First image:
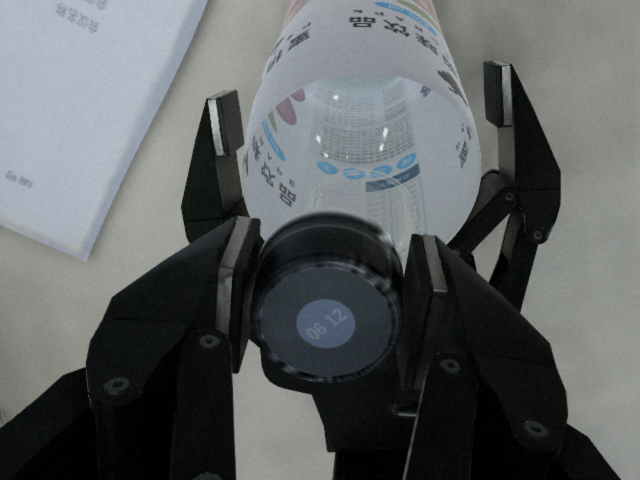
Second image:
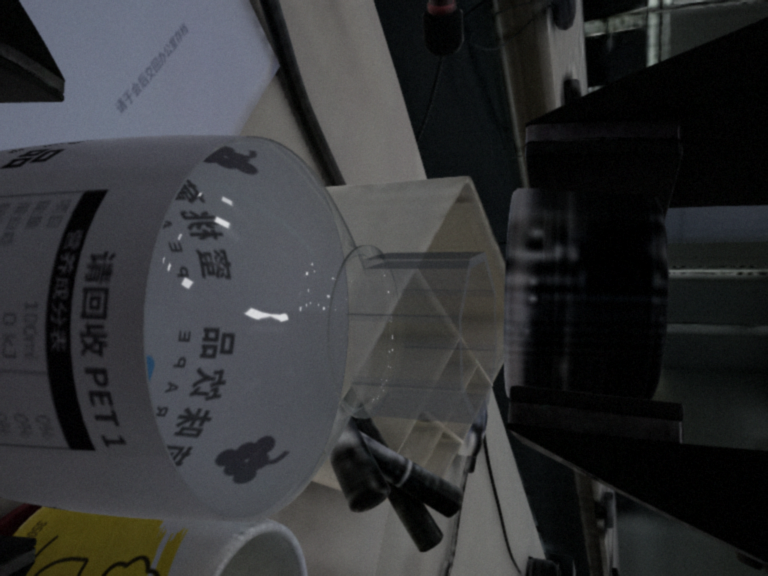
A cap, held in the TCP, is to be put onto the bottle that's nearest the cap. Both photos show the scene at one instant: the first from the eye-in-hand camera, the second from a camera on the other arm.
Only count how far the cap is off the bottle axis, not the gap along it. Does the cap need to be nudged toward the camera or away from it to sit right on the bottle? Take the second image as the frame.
Toward it
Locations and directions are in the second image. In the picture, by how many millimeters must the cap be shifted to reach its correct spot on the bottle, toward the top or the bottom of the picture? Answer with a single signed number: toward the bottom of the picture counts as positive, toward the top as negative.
+6.3 mm
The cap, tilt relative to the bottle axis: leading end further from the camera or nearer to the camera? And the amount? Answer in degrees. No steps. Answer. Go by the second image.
6° nearer
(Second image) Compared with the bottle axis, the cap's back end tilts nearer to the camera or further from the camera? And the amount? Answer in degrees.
6° further
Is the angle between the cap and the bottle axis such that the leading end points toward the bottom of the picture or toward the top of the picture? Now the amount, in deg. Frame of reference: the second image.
1° up
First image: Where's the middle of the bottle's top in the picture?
[359, 264]
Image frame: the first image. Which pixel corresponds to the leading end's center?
[329, 272]
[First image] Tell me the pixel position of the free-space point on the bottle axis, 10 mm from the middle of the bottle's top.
[359, 291]
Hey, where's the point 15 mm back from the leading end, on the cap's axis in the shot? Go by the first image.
[327, 310]
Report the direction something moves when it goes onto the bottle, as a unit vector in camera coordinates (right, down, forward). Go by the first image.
[0.05, -0.56, 0.83]
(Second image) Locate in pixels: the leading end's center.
[512, 294]
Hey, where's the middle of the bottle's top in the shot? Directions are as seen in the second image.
[480, 335]
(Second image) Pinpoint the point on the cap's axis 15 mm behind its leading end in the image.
[615, 297]
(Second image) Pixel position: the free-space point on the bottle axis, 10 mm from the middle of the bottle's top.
[547, 337]
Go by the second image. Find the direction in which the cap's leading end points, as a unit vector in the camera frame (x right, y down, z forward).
[-0.97, -0.03, 0.25]
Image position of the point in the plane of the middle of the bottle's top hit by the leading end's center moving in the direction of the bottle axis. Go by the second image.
[483, 294]
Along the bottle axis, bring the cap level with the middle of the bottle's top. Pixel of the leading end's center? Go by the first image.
[330, 260]
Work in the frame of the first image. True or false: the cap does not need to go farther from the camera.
False
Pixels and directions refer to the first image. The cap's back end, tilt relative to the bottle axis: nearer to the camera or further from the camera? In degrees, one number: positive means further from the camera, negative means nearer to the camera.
-6
